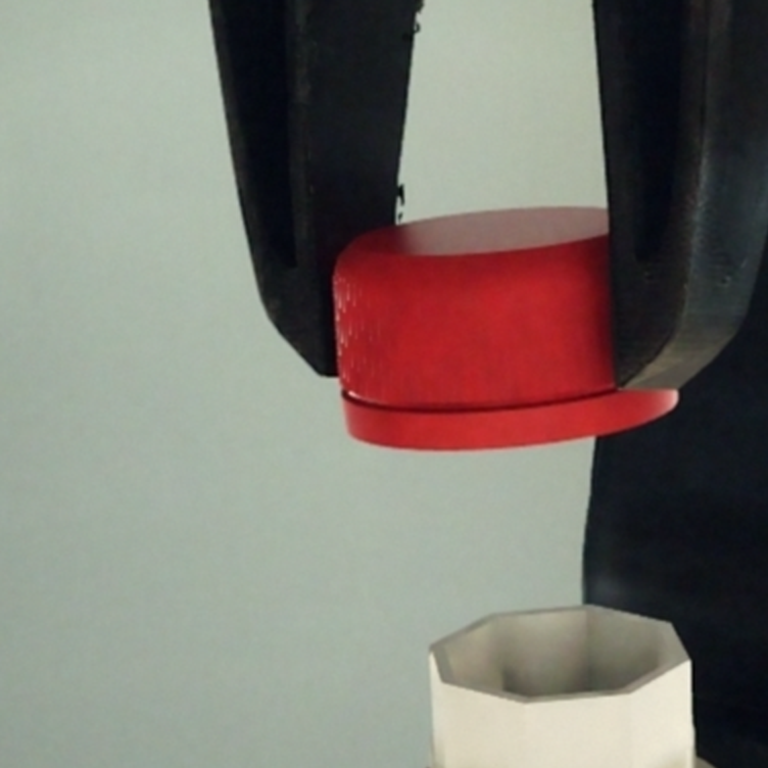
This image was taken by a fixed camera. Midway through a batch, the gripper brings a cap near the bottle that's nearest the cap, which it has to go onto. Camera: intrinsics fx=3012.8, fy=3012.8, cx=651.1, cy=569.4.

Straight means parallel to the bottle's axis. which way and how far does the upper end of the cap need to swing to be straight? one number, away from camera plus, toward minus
-6°
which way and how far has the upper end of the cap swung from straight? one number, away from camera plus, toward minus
+6°
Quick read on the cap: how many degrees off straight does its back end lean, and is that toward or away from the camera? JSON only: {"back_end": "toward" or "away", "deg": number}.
{"back_end": "away", "deg": 6}
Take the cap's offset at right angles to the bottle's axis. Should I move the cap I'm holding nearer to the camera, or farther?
I should move it farther.
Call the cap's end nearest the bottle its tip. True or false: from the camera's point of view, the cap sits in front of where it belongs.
True
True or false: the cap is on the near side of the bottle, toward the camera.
True
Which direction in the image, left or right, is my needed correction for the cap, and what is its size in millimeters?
Right, 3.4 mm
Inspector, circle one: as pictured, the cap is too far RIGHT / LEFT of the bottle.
Left
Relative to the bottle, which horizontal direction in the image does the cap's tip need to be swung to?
Left
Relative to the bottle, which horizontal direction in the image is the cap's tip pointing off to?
Right
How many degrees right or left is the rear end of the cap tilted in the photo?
3° left.
